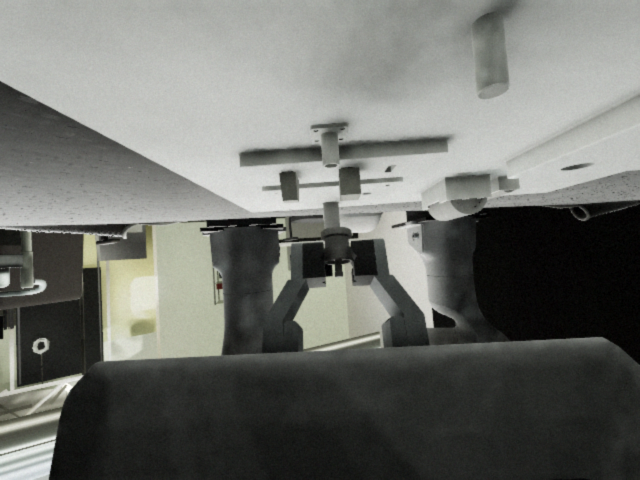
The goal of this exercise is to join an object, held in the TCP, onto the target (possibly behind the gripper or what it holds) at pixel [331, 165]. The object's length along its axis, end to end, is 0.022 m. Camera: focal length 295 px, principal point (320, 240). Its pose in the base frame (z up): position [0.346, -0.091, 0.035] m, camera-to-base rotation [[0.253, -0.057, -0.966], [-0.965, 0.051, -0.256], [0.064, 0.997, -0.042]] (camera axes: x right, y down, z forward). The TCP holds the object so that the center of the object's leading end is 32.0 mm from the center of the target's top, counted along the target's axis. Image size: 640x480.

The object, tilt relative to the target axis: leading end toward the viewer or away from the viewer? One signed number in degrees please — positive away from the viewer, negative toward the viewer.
14
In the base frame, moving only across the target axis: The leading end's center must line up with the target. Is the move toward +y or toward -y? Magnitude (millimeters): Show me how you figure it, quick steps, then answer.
Move to the right ≈ -0.2 mm, along [0.31, -0.95, 0.00]
Move away from the viewer ≈ 0.2 mm, along [-0.95, -0.31, 0.00]
y: -0.2 × -0.95 + 0.2 × -0.31 = 0.1 mm
Final answer: +y, 0.1 mm
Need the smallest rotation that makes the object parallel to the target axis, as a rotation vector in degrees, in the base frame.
[4, -14, 0]
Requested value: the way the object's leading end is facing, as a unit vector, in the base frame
[-0.24, -0.08, -0.97]
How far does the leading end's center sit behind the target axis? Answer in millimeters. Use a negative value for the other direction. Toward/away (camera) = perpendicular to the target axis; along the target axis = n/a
-0.2
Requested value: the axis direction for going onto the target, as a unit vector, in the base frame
[0.00, 0.00, -1.00]
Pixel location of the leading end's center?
(336, 231)
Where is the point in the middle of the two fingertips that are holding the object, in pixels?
(336, 243)
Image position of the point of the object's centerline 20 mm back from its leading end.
(338, 272)
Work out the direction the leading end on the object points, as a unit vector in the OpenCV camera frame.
[-0.05, -0.96, 0.29]
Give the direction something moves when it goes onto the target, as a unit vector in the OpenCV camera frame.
[-0.06, -1.00, 0.04]
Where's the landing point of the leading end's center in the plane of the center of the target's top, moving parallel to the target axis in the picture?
(331, 165)
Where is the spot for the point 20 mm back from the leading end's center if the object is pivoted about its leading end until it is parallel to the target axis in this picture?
(338, 273)
